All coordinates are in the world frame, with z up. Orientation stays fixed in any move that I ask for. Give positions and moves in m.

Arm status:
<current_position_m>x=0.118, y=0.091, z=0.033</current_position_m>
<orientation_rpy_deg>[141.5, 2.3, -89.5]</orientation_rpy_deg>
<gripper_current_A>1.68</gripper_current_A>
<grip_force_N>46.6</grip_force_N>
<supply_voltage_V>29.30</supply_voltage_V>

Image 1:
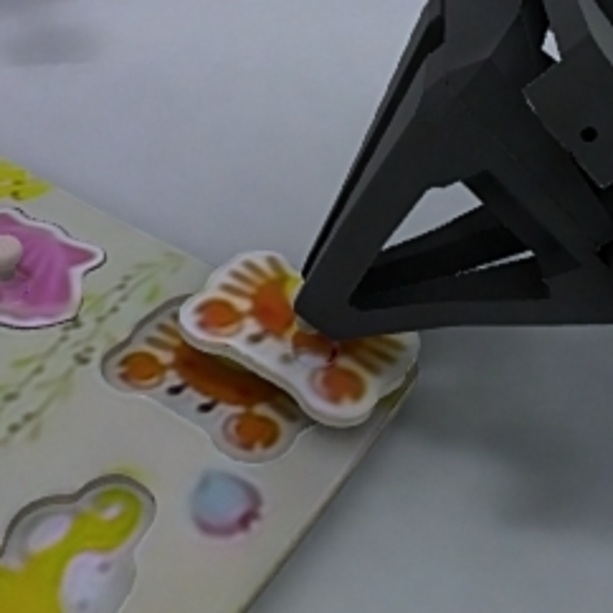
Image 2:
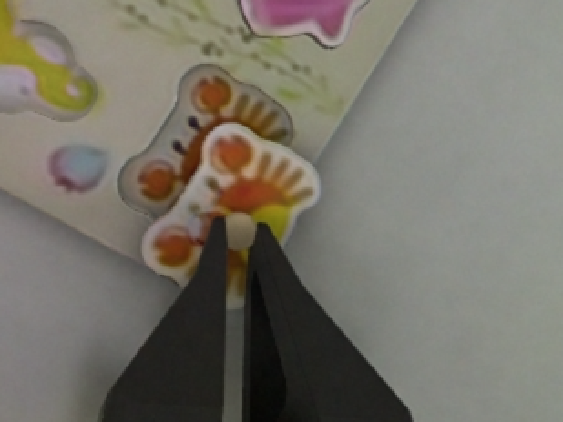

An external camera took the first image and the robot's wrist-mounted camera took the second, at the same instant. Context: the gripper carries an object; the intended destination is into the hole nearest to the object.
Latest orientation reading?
[141.5, 2.3, -89.5]
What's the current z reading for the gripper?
0.033
